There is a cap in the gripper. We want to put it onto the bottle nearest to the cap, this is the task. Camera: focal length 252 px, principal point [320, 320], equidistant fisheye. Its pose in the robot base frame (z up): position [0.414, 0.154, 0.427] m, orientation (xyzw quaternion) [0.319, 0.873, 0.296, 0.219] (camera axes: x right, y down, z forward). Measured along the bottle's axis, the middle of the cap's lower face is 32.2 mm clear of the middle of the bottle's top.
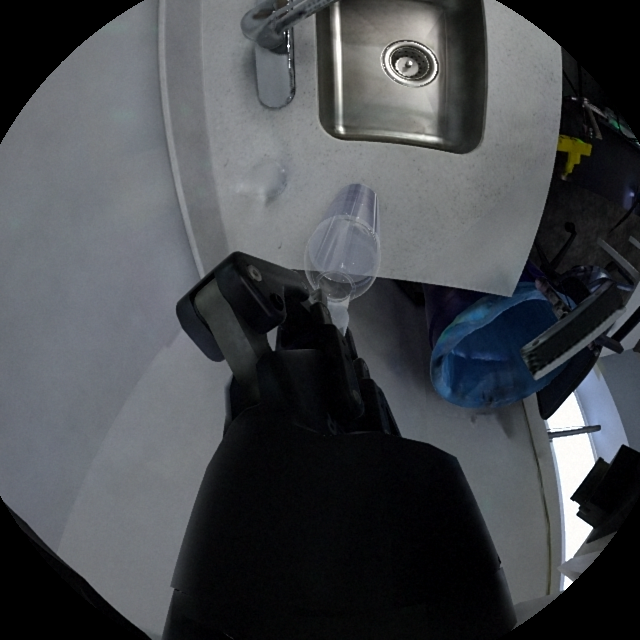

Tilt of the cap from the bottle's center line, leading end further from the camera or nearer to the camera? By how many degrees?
Further, 5°
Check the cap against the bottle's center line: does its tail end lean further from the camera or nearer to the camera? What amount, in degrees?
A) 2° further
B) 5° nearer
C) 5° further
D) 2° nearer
B
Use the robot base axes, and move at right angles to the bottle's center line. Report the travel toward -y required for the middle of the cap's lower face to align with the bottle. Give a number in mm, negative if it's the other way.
0
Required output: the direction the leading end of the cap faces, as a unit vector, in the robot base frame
[0.03, 0.12, -0.99]
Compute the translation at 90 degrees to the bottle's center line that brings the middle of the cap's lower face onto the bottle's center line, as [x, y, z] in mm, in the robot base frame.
[0.1, -0.2, 0.0]
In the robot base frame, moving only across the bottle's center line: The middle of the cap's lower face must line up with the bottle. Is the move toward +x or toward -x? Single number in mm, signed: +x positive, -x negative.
0
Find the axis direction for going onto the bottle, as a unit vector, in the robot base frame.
[0.00, 0.00, -1.00]
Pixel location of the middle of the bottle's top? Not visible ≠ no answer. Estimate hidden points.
[334, 289]
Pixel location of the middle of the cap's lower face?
[327, 316]
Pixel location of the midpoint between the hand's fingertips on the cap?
[324, 316]
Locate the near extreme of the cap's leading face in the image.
[332, 298]
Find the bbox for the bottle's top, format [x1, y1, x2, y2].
[313, 271, 355, 306]
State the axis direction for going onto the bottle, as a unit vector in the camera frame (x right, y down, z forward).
[0.19, -0.66, 0.73]
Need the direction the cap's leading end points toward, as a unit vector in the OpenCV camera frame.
[0.26, -0.56, 0.79]
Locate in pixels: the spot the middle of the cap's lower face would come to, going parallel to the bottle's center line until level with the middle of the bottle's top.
[334, 289]
